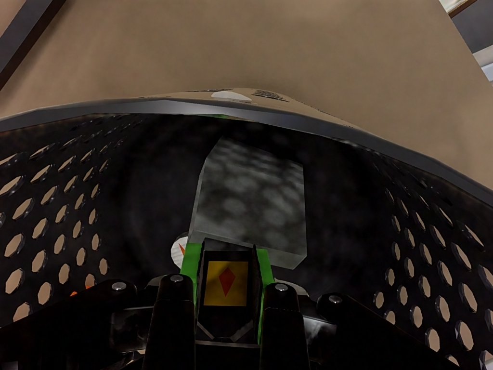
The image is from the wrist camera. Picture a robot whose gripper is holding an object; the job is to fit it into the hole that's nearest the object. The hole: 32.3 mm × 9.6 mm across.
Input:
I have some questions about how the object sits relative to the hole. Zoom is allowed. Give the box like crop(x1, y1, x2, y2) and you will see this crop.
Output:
crop(120, 140, 340, 360)
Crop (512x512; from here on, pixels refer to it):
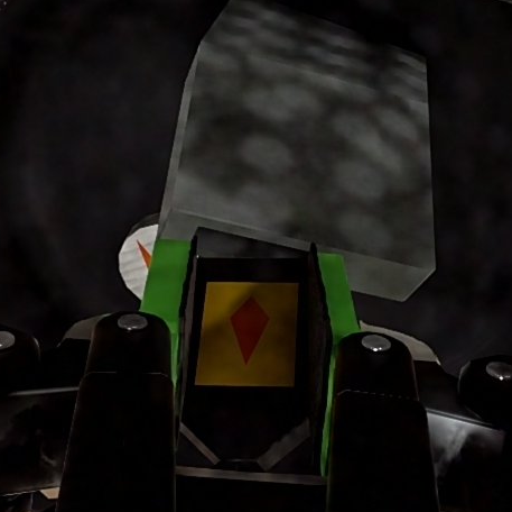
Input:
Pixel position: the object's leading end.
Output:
(256, 266)
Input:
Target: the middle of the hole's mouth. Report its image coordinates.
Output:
(261, 251)
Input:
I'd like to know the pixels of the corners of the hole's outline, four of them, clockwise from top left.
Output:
(198, 225), (334, 257), (319, 275), (188, 246)
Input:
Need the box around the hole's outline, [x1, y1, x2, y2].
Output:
[188, 225, 334, 275]
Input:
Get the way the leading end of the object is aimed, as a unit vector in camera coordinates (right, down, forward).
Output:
[0.04, -0.76, 0.65]
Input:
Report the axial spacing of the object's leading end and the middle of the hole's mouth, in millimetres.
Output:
9.6
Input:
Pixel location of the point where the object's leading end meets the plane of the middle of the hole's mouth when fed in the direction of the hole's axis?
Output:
(260, 227)
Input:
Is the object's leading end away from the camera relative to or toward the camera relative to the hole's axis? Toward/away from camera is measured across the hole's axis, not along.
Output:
toward
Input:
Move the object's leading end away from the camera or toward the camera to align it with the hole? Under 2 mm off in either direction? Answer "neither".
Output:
away
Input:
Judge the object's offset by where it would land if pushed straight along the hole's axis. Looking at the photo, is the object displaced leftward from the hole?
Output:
Yes
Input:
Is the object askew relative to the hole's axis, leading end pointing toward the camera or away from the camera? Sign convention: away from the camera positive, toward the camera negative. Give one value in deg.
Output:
1
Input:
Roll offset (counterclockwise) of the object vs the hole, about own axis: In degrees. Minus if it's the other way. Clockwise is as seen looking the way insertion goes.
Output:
22
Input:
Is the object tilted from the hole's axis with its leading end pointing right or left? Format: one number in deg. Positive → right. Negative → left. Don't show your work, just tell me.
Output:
-1
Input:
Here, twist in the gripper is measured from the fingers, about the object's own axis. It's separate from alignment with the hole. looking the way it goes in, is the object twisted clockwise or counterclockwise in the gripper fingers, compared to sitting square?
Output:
counterclockwise
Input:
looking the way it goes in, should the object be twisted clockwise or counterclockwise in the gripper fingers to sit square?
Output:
clockwise
